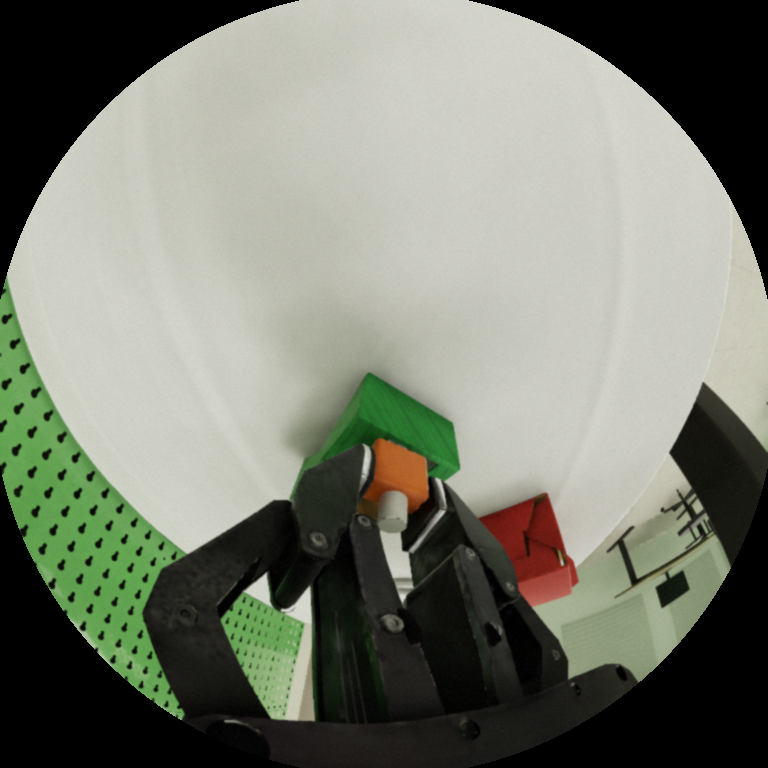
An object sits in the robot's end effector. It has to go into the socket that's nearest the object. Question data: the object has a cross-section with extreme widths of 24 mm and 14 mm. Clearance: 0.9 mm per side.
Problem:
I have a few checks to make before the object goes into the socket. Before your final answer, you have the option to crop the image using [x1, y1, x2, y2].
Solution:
[290, 370, 500, 580]
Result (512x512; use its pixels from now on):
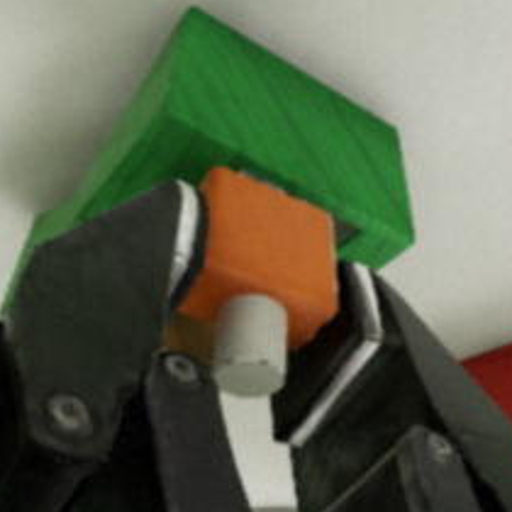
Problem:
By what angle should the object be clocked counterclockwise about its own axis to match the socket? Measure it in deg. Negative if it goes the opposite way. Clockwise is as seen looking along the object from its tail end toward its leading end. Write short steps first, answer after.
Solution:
Across its leading end, its midline runs from (199, 184) to (314, 233)
Matched to the socket, that would run from (203, 179) to (310, 238)
So it's rolled about 7° counterclockwise
So: -7
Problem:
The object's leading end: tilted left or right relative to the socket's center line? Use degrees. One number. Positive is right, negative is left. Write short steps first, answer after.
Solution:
Leading end at (258, 210)
30 mm back along its center line: (250, 346)
If it were straight, that would be at (247, 358)
The difference has a component of 2.5 px right
At about 7.0 px/mm, that's 2.5 / 7.0 = 0.4 mm
Its tail end leans asin(0.4 / 30) = 1° that way, so its leading end points left
So: -1
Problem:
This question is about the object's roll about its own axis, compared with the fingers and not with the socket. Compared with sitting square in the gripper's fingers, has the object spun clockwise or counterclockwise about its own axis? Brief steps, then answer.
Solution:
Across its leading end, its midline runs from (199, 184) to (314, 233)
Square in the fingers, that would run from (201, 182) to (313, 235)
So it's rolled about 3° counterclockwise
So: counterclockwise
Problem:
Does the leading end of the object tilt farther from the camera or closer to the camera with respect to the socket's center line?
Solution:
farther
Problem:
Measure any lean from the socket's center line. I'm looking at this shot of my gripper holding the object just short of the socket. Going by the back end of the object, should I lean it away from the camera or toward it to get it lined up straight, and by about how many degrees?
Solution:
Away from the camera, 6°
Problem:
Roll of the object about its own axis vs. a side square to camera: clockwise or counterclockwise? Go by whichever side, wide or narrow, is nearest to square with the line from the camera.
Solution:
clockwise
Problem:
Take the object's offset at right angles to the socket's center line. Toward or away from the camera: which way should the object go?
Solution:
Away from the camera
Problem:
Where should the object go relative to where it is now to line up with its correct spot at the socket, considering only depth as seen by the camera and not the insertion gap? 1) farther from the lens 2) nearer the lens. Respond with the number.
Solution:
1
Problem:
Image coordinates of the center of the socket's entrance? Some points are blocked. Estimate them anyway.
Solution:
(277, 226)
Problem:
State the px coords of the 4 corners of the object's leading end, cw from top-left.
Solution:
(216, 158), (334, 209), (296, 255), (184, 209)
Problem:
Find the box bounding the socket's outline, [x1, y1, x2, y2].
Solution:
[194, 170, 360, 273]
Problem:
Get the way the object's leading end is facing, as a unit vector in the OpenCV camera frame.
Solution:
[0.07, -0.44, 0.90]
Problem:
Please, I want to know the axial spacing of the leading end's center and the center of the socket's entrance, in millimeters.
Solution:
3.2
